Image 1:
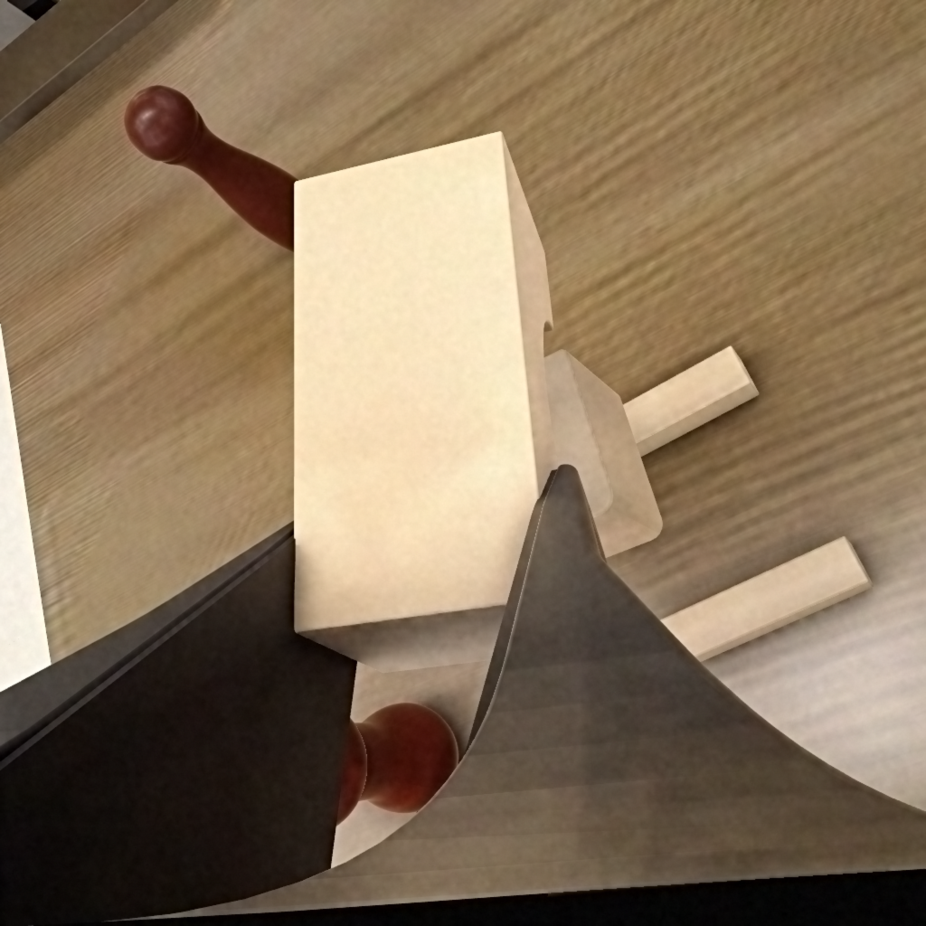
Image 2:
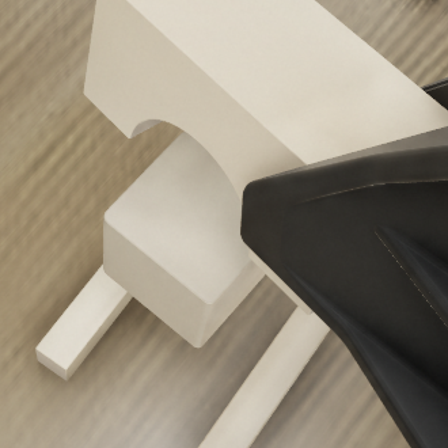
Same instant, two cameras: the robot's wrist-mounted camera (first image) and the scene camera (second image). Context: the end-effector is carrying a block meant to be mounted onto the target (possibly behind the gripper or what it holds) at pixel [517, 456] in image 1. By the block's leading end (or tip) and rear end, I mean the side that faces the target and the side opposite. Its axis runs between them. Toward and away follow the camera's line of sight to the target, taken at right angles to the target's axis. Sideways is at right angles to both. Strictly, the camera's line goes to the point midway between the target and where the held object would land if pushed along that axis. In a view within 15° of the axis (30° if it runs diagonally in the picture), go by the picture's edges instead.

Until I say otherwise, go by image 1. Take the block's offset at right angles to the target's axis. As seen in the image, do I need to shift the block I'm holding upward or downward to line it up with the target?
upward
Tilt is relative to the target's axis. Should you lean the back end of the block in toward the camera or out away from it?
away
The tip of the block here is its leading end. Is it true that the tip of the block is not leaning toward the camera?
Yes
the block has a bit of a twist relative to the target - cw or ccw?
cw
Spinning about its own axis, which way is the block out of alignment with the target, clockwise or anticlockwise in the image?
It's out clockwise.
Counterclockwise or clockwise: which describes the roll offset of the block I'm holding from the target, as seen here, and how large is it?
Clockwise, 10°.
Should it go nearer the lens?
No
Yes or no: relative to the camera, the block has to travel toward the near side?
No
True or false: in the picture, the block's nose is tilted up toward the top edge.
False
